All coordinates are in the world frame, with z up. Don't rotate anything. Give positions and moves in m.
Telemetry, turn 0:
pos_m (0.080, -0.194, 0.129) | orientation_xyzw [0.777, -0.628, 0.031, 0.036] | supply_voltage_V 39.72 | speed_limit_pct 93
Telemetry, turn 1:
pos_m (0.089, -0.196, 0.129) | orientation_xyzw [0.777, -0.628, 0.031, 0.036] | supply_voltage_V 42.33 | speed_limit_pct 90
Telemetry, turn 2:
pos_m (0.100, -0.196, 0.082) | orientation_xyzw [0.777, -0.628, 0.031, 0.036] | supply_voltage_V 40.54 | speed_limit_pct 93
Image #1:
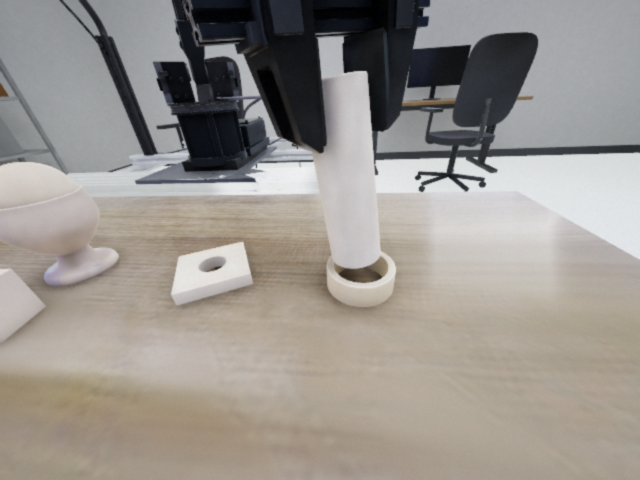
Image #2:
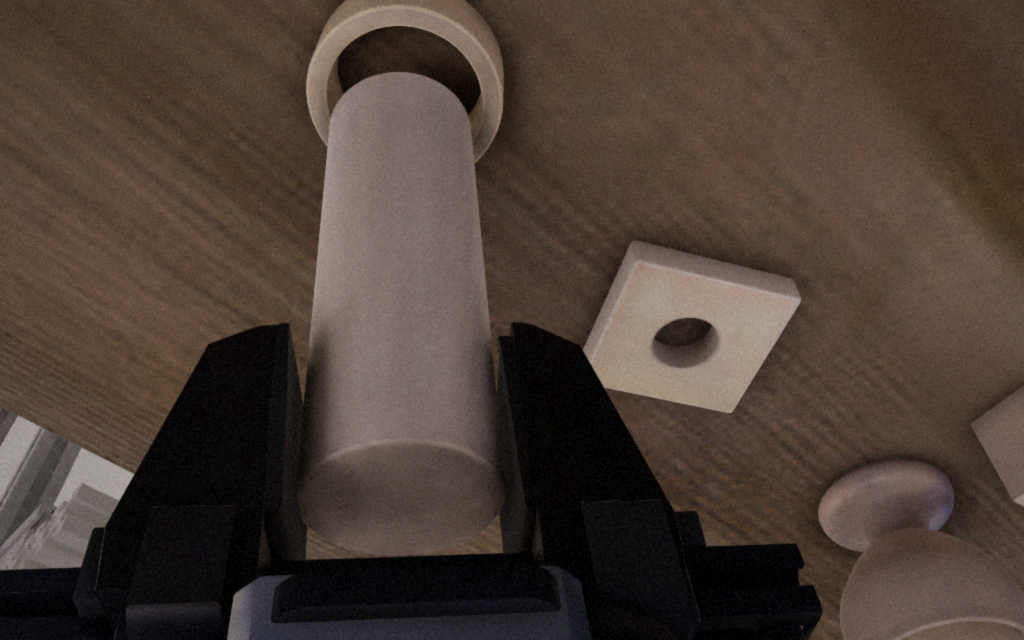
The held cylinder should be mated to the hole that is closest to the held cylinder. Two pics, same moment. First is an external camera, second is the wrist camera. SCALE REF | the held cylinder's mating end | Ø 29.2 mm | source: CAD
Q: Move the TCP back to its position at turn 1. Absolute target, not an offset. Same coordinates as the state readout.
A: (0.089, -0.196, 0.129)
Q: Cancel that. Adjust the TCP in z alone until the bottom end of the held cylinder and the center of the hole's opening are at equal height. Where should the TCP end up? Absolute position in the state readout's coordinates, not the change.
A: (0.100, -0.196, 0.078)
